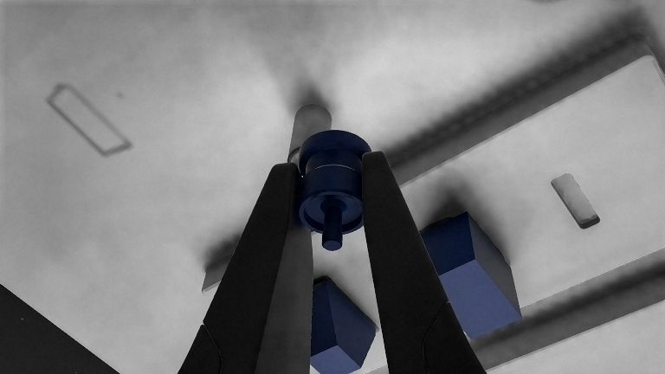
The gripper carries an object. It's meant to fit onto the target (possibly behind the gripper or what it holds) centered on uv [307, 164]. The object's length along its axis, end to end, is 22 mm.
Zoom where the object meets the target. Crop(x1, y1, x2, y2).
crop(250, 90, 450, 290)
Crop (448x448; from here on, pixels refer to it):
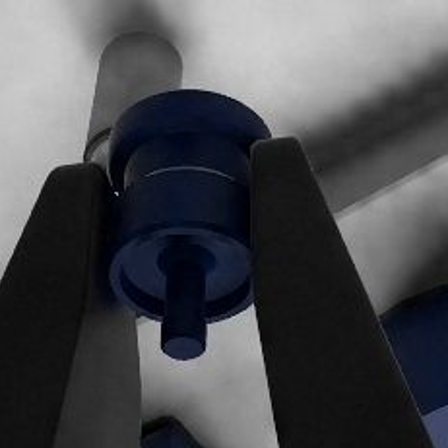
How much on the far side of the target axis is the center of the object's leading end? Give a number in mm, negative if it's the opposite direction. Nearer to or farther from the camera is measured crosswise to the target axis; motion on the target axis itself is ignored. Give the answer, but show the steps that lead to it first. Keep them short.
Leading end at (191, 145), target at (128, 166)
Gap along the axis ≈ 2.0 mm
Pushed straight on, it lands at (192, 133)
Its miss has a component of 40.1 px toward the camera
Scale that way ≈ 9.22 px/mm
Offset = 40.1 / 9.22 = 4.3 mm
=> -4.3
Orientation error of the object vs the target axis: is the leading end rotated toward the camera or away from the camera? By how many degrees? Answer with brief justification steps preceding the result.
If it were straight, the object would be seen about 34° from end-on
It's seen about 46° from end-on
Its tail end leans 46 - 34 = 12° away from the camera, so its leading end points toward the camera
=> Toward, 12°
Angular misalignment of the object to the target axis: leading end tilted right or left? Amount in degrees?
Left, 2°
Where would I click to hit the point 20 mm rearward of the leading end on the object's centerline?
(184, 325)
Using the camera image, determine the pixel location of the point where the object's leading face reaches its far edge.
(183, 201)
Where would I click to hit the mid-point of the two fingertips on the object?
(177, 179)
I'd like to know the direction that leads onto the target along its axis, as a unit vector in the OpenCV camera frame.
[0.05, -0.60, 0.80]
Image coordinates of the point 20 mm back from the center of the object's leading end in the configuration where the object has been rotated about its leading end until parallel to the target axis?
(180, 290)
